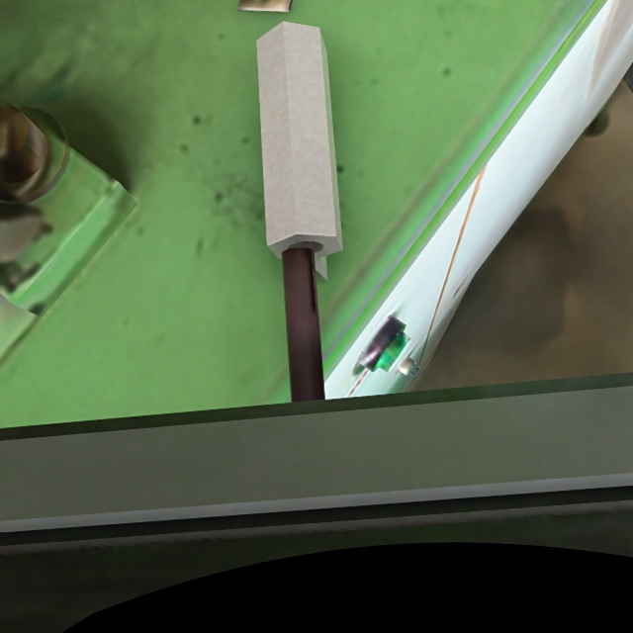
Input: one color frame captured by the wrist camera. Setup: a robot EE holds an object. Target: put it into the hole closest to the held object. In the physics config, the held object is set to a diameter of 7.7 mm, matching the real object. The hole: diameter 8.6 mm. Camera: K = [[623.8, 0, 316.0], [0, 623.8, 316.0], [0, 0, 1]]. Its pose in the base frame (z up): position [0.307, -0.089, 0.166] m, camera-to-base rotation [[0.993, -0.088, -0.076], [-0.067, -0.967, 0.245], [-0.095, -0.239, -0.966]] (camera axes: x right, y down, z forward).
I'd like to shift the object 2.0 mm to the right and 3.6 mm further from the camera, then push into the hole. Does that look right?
Not yet. Tilt the object's tail end 4° nearer to the camera, pivoting on its leading end. Then make that move, and guide it straight in.
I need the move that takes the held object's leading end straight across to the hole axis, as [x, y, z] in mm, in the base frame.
[1.6, 0.0, -3.8]
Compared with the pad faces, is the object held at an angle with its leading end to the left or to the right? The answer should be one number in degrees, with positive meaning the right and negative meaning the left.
0
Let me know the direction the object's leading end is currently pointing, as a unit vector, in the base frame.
[0.00, 1.00, 0.06]
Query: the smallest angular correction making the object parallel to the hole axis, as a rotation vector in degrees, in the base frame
[-4, 0, 0]
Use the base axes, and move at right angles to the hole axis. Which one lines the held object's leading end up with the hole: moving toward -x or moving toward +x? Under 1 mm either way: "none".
+x
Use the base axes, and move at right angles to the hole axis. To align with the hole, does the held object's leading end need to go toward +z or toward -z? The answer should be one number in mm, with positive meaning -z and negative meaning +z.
3.8
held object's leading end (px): (297, 252)
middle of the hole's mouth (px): (305, 247)
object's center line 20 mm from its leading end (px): (303, 338)
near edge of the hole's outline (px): (305, 241)
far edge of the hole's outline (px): (306, 254)
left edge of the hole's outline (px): (287, 249)
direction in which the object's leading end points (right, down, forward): [-0.07, -0.98, 0.19]
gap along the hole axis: 2.3 mm
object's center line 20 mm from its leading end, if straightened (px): (302, 337)
